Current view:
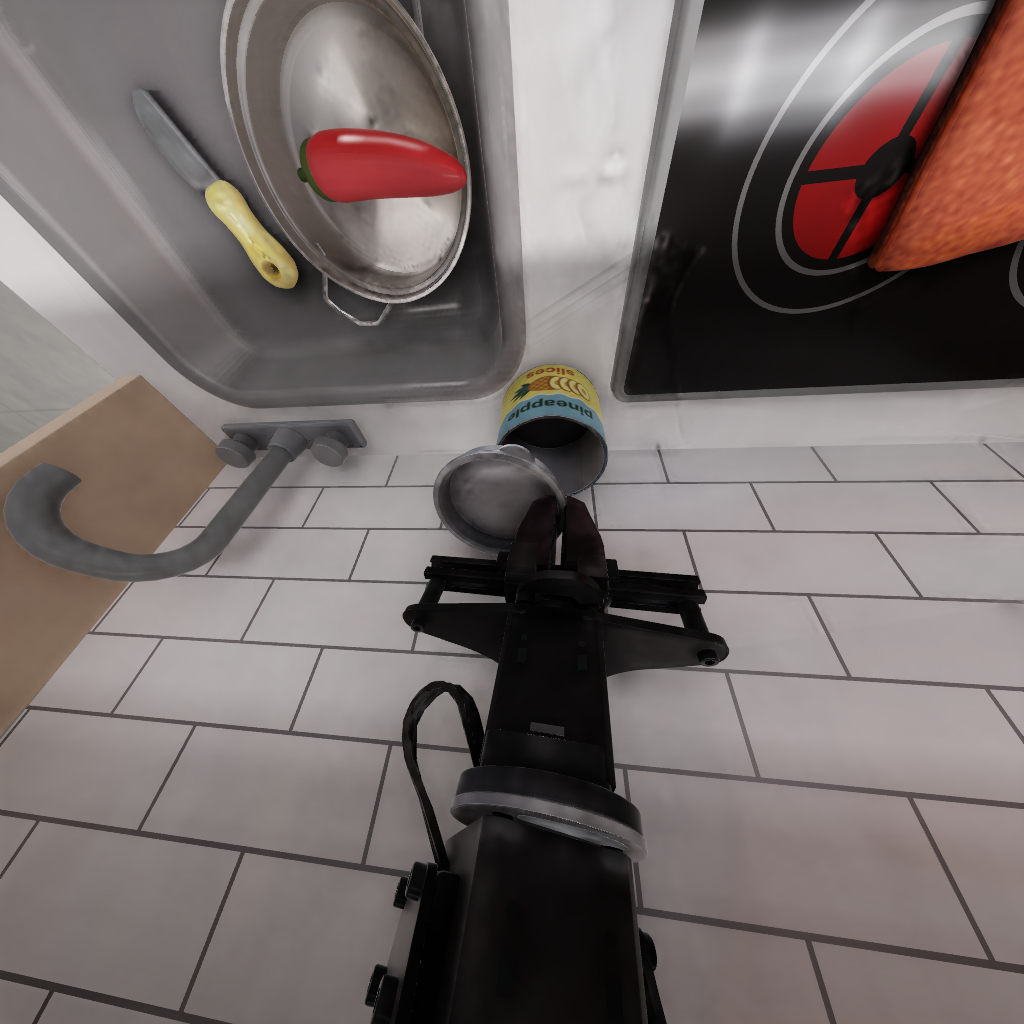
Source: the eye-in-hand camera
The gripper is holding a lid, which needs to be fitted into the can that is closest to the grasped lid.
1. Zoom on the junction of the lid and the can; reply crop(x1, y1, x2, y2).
crop(300, 280, 670, 650)
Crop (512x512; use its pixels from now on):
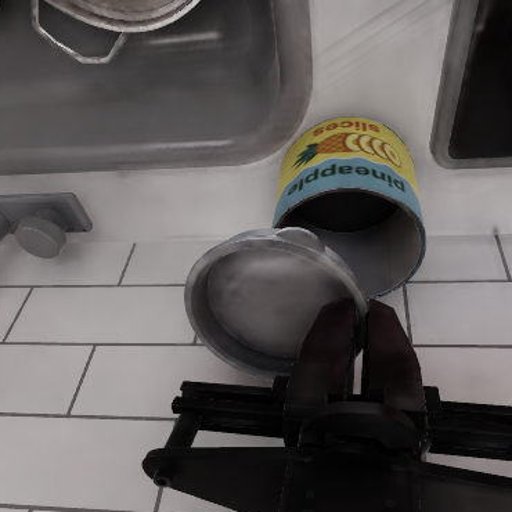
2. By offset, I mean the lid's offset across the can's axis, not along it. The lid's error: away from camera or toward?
Toward the camera.
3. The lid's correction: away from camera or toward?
Away from the camera.
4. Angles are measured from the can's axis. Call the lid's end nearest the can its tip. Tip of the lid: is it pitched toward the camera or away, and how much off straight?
Away, 10°
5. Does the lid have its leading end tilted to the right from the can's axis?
Yes
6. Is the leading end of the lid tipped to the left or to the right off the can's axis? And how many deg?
Right, 6 degrees
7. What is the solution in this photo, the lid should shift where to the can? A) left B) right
B
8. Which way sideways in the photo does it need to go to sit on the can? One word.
right
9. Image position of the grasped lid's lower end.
[280, 299]
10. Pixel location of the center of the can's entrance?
[345, 253]
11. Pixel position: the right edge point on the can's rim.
[419, 257]
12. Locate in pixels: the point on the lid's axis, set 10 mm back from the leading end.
[274, 317]
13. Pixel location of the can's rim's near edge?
[353, 191]
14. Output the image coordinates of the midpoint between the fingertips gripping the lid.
[359, 324]
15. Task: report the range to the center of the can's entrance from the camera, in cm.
17.9 cm
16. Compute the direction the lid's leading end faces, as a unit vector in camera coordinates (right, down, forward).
[0.17, -0.66, 0.73]
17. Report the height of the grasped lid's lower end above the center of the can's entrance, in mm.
29.4 mm
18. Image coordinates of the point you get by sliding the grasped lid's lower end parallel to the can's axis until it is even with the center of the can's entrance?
[287, 244]
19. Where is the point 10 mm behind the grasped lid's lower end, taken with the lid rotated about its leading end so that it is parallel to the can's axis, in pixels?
[277, 321]
